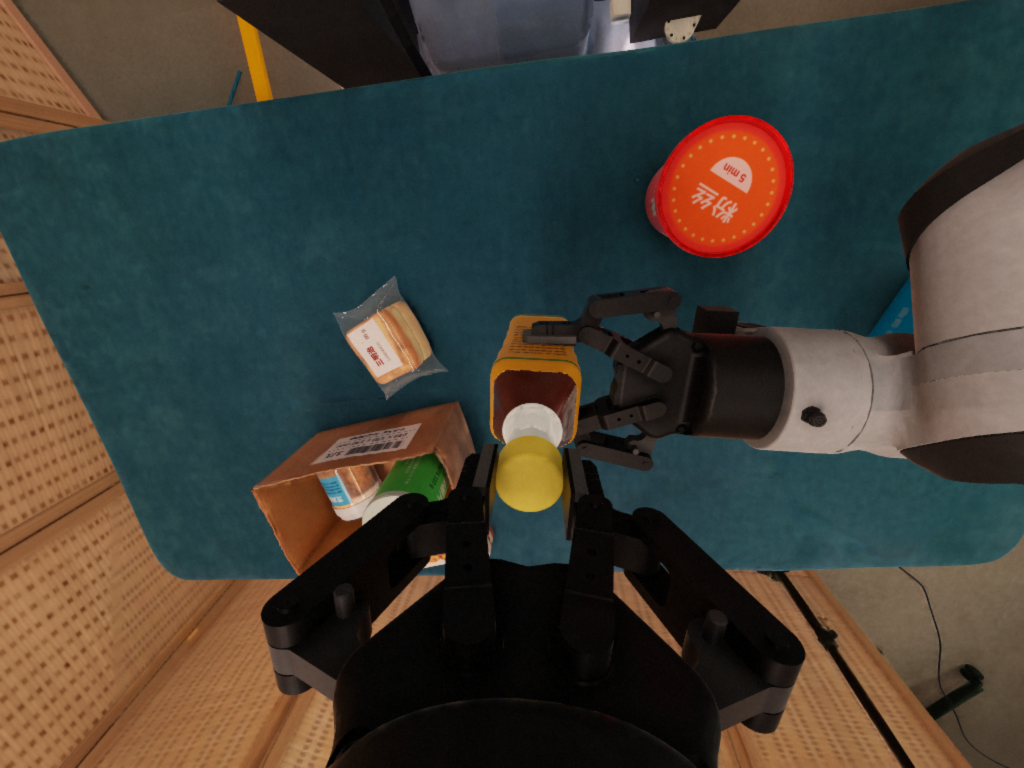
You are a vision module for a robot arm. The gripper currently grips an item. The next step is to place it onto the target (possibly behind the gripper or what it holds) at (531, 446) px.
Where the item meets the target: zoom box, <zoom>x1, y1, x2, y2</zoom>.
<zoom>460, 380, 590, 510</zoom>
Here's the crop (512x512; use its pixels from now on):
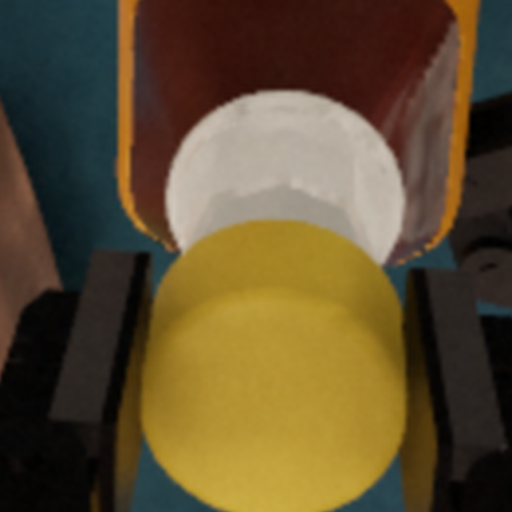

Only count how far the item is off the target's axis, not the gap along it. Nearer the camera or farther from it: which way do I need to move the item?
Nearer the camera.

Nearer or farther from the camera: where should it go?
nearer

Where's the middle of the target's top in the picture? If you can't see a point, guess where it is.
(280, 263)

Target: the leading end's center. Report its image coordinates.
(276, 331)

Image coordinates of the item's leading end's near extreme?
(283, 218)

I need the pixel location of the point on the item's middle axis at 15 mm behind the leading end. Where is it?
(272, 401)

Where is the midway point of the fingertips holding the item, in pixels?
(274, 359)

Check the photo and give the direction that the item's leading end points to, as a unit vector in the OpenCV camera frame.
[0.07, -0.35, 0.93]

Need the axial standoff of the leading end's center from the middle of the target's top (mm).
13.2 mm

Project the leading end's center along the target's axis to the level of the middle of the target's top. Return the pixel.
(280, 277)

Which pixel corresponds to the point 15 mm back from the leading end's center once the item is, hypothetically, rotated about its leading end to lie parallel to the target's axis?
(272, 401)
